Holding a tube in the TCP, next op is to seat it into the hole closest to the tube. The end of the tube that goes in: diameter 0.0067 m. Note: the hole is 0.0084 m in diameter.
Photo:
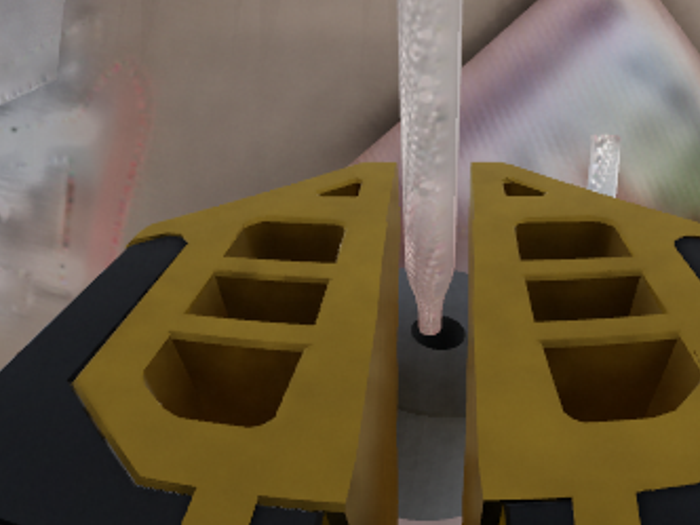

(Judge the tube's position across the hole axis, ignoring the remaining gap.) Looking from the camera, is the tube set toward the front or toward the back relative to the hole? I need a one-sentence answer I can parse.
It is set toward the front.

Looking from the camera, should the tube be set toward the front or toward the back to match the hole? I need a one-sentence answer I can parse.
It should be set toward the back.

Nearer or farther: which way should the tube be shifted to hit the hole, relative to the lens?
Farther

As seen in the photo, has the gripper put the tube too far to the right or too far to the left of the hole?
It has put it too far to the left.

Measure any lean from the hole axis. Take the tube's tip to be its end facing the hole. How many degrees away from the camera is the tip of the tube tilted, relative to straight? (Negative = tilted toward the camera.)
14°

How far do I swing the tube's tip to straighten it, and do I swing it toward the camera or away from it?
14°, toward the camera

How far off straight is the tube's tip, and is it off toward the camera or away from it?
14°, away from the camera

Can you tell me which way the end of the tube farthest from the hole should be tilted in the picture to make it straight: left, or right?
Right
